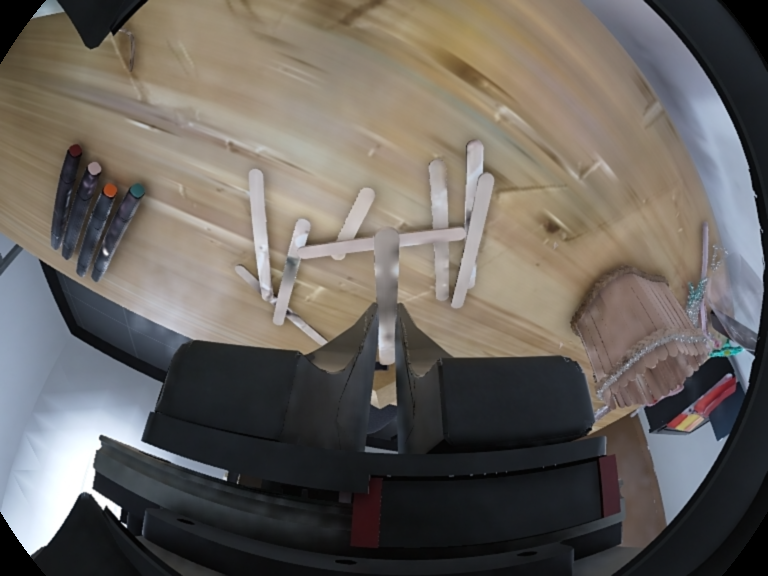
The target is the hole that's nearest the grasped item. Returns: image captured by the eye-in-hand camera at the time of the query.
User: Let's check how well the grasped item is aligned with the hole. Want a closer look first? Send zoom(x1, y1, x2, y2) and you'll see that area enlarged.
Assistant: zoom(340, 330, 440, 430)
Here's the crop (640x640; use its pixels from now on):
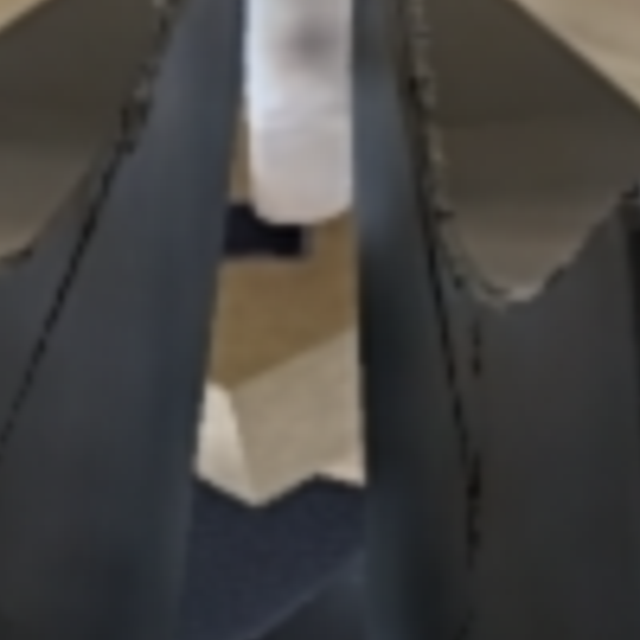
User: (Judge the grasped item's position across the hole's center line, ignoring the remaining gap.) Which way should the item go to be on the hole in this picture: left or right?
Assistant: left
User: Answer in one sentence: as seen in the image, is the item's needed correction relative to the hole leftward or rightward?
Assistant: Its needed correction is leftward.
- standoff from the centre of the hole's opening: 17.5 mm
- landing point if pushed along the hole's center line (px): (314, 299)
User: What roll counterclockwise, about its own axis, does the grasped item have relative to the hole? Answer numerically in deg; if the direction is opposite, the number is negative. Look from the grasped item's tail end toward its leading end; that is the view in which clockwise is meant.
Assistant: +6
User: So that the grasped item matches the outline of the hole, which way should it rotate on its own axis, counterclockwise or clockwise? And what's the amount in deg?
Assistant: clockwise, 6°
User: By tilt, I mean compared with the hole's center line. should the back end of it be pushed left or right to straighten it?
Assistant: left
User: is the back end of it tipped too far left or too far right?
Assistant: right
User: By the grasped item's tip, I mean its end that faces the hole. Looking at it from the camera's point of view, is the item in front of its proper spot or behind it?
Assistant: front
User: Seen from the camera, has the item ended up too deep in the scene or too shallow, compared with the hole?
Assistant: Too shallow
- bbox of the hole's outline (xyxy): [167, 202, 302, 258]
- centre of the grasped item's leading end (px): (301, 217)
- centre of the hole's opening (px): (235, 230)
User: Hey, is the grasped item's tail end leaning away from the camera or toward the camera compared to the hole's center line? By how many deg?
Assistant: toward, 8°
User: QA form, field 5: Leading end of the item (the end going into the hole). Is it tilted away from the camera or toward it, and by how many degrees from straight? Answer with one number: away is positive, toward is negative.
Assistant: 8°
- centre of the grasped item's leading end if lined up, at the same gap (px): (217, 145)
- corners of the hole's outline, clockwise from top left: (171, 205), (302, 202), (300, 255), (167, 258)
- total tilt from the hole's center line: 8°
